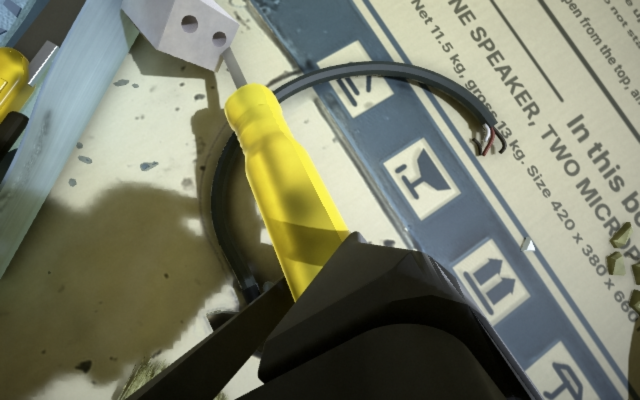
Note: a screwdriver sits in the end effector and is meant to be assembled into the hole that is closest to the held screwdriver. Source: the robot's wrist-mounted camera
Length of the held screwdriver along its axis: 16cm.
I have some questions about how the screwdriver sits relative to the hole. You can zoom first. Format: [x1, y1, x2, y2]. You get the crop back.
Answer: [200, 0, 300, 100]
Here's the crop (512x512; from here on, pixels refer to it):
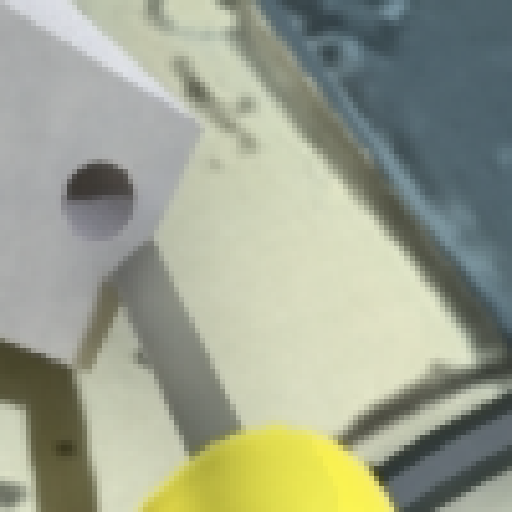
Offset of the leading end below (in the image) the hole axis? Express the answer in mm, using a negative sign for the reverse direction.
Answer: 1.8
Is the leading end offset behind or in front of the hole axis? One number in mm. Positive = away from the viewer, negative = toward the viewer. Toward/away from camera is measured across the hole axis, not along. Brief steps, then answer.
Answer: Leading end at (131, 257), hole at (99, 201)
Gap along the axis ≈ 3.1 mm
Pushed straight in, it lands at (117, 243)
Its miss has a component of 40.1 px away from the viewer
Scale that way ≈ 8.57 px/mm
Offset = 40.1 / 8.57 = 4.7 mm
So: 4.7
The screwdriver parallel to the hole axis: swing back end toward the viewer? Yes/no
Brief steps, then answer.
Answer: Leading end at (131, 257)
30 mm back along its center line: (210, 429)
If it were straight, that would be at (283, 410)
The difference has a component of 34.4 px toward the viewer
At about 7.64 px/mm, that's 34.4 / 7.64 = 4.5 mm
Its back end leans asin(4.5 / 30) = 9° that way, so its leading end points away from the viewer
So: No
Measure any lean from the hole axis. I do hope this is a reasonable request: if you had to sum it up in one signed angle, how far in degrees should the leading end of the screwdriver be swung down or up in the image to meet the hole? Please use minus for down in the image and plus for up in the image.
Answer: -13°
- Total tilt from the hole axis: 15°
